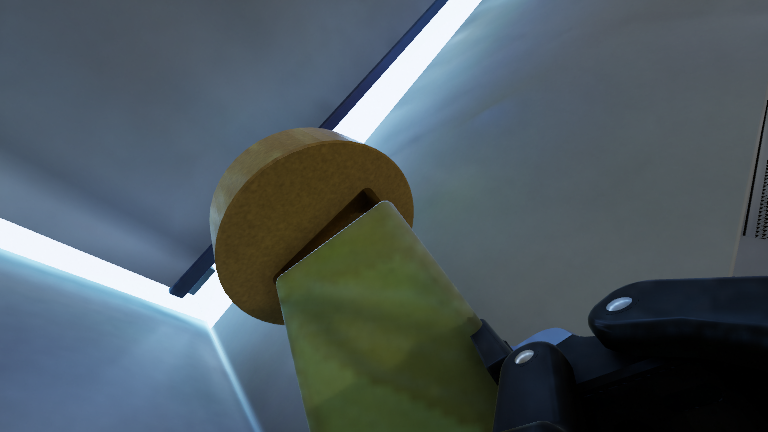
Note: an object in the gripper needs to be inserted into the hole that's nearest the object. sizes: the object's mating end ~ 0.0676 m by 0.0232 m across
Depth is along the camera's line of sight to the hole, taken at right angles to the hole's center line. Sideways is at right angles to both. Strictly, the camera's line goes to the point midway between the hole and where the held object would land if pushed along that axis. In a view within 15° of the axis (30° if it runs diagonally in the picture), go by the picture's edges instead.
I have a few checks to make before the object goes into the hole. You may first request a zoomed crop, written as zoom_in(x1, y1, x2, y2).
zoom_in(210, 22, 620, 432)
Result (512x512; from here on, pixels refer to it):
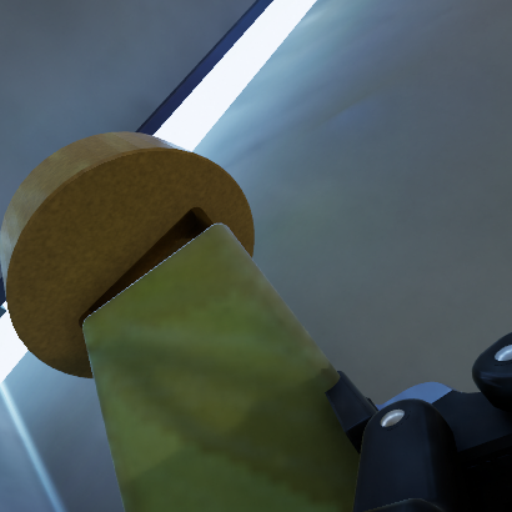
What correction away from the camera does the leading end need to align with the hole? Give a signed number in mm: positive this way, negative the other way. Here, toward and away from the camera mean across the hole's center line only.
4.6
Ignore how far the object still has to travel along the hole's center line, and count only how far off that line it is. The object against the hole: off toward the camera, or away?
toward the camera
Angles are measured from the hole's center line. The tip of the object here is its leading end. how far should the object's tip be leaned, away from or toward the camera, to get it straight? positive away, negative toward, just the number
+10°
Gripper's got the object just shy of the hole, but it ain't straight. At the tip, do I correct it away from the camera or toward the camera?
Away
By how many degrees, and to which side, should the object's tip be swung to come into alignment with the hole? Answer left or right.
11 degrees, left
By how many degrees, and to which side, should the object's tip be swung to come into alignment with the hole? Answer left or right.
11 degrees, left
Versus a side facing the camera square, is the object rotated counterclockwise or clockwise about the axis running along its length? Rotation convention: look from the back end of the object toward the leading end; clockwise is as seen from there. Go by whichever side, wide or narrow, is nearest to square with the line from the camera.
counterclockwise
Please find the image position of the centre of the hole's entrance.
[155, 276]
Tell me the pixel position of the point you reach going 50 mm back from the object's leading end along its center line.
[216, 394]
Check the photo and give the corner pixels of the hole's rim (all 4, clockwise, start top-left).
[73, 323], [197, 202], [224, 237], [115, 347]
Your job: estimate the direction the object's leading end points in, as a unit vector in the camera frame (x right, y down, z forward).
[-0.44, -0.63, 0.64]
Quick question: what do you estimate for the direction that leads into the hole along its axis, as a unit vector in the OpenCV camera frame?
[-0.54, -0.41, 0.74]
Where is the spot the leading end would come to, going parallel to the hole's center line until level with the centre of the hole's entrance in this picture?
[152, 268]
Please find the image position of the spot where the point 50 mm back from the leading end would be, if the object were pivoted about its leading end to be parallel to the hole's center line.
[234, 364]
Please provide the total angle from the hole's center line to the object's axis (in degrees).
15 degrees
